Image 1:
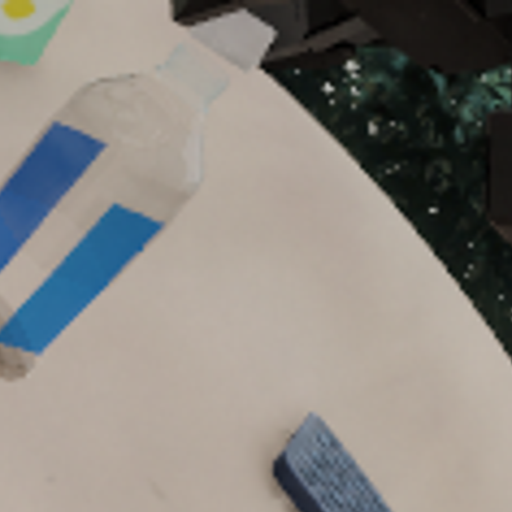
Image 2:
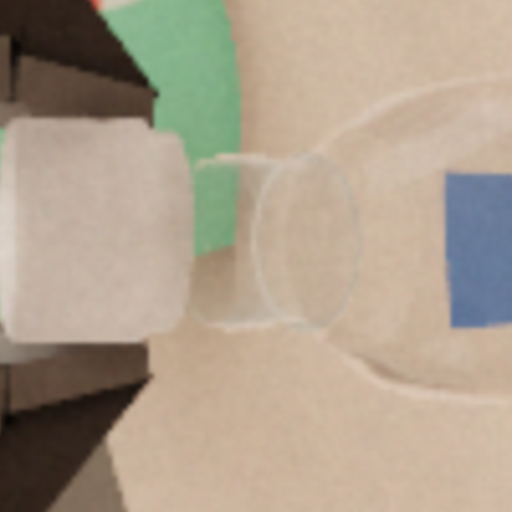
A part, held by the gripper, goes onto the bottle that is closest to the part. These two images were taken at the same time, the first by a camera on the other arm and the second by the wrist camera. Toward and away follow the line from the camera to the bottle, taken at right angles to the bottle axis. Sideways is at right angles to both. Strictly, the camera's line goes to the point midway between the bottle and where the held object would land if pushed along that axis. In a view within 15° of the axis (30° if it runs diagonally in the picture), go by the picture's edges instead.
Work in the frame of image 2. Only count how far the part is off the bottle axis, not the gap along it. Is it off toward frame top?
Yes

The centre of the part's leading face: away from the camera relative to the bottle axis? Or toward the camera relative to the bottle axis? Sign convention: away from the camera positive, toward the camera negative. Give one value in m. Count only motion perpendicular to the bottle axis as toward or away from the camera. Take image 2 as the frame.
-0.0002

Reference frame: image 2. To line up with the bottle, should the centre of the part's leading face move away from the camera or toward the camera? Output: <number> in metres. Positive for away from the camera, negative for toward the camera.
0.0002

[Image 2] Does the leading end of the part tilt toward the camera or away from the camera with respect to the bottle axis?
Toward

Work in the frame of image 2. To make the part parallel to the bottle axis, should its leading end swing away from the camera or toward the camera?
Away

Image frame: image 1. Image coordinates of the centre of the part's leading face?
(217, 53)

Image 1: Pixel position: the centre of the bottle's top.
(203, 64)

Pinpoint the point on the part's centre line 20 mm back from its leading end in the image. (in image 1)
(238, 17)

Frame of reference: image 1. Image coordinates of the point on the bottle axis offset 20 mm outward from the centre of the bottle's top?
(229, 34)

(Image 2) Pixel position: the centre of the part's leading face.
(168, 231)

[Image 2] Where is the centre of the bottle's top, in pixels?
(218, 242)

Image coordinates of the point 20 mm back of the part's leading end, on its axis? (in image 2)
(35, 229)

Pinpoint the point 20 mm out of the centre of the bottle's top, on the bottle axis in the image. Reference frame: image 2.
(100, 242)

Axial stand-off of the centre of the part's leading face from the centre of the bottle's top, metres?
0.0088 m

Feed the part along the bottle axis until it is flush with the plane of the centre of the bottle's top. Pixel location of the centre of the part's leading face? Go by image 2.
(218, 231)

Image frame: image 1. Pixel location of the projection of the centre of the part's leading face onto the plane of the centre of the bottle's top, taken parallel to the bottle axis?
(206, 66)
